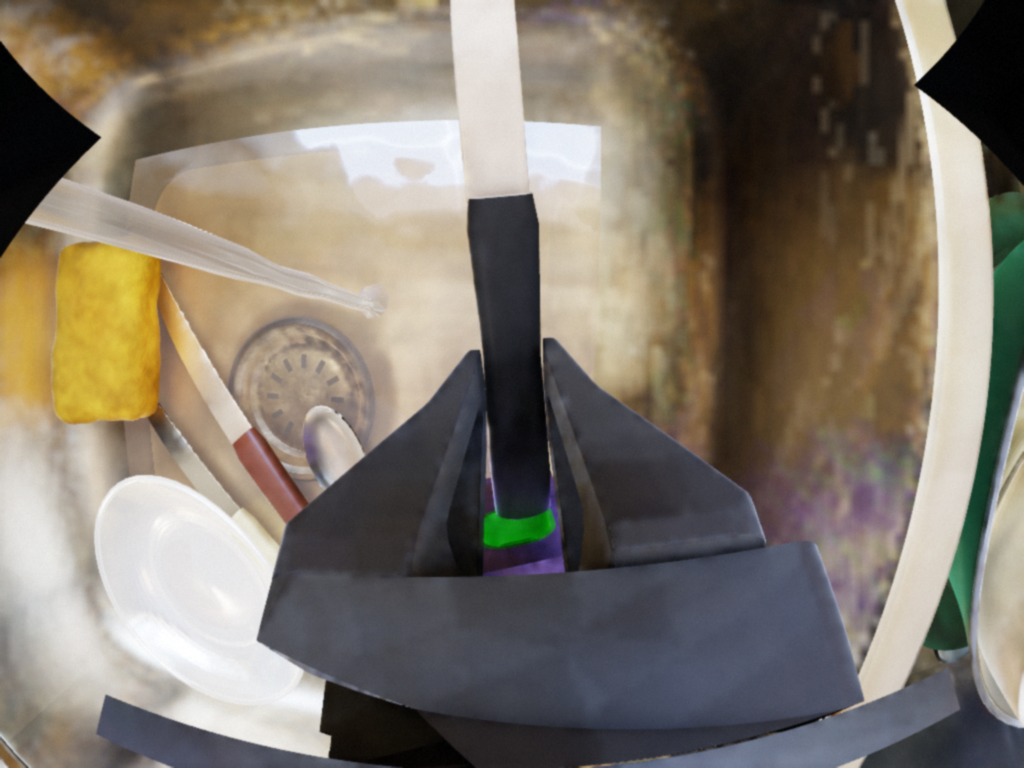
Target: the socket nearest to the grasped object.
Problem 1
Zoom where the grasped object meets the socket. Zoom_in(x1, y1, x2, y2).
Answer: zoom_in(410, 340, 650, 580)
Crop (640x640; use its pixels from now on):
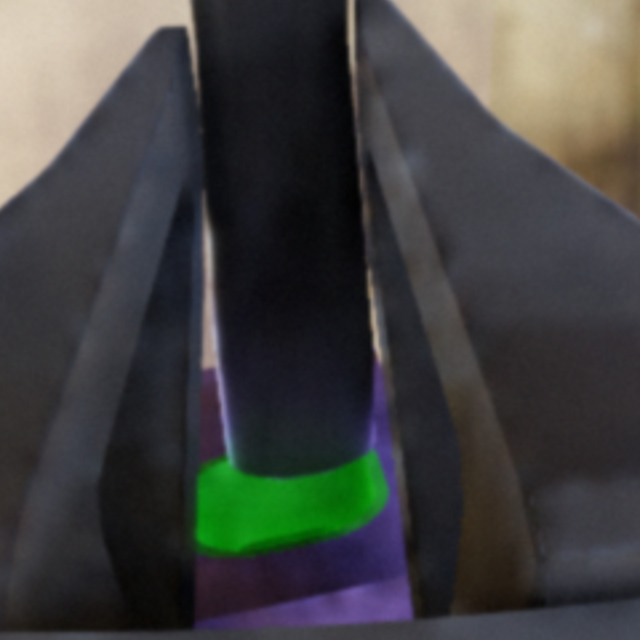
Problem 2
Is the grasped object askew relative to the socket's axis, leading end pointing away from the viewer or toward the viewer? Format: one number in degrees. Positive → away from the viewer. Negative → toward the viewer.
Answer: 2.2
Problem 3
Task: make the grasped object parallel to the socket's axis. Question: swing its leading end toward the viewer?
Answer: Yes
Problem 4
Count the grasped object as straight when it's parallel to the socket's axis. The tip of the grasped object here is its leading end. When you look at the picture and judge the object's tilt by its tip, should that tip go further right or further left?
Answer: The tip should go further right.
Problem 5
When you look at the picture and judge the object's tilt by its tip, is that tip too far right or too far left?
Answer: The tip is too far left.
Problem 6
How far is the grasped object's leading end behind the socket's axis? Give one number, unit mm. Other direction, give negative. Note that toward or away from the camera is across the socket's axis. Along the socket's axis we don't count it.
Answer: 3.2
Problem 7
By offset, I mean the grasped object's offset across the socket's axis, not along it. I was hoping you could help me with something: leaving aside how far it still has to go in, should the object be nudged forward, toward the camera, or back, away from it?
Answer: forward
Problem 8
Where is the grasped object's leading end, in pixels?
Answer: (301, 459)
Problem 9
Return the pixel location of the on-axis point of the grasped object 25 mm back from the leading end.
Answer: (289, 295)
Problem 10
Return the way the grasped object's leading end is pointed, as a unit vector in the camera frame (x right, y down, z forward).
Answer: [0.06, 0.86, 0.51]
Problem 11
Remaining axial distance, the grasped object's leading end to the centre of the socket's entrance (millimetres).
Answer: 1.8 mm
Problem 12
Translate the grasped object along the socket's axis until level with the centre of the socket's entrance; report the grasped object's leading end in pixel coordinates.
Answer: (303, 470)
